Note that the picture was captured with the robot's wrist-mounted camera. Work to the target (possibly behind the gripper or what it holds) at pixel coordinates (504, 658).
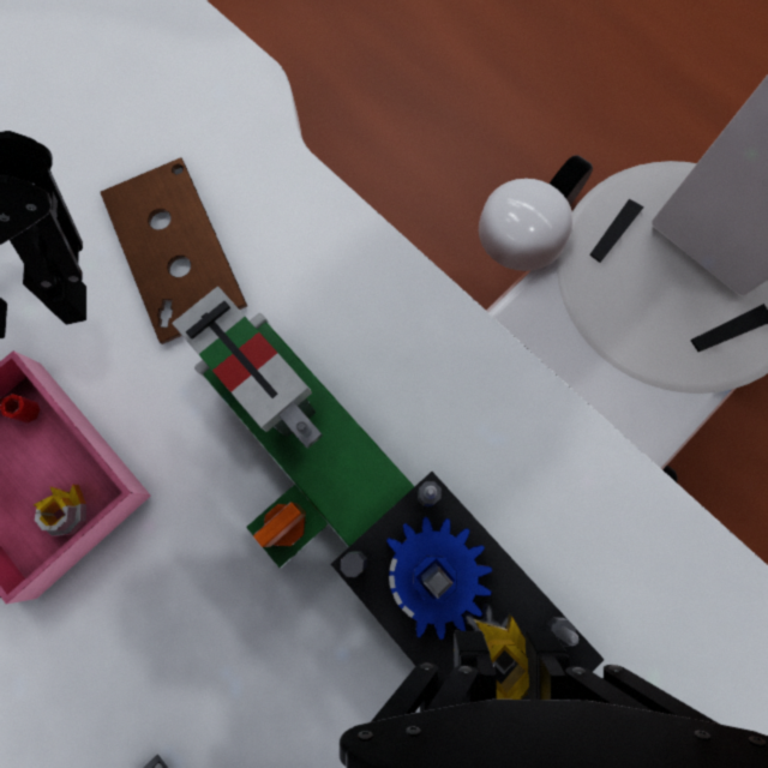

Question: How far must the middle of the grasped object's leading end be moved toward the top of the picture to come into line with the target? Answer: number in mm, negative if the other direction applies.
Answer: 0
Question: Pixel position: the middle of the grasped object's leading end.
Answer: (499, 662)
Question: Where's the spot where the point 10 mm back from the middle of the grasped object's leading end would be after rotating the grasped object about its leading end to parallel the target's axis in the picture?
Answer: (504, 669)
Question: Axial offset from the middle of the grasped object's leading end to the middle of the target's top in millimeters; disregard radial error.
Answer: Can't tell exactly from nearly end-on: roughly 5 to 29 mm. A look from the side would settle it.
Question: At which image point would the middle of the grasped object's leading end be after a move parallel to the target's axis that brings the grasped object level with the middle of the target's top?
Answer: (495, 657)
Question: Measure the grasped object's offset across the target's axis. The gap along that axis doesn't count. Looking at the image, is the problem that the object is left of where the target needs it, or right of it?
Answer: It's left of it.
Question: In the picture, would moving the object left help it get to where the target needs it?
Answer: No
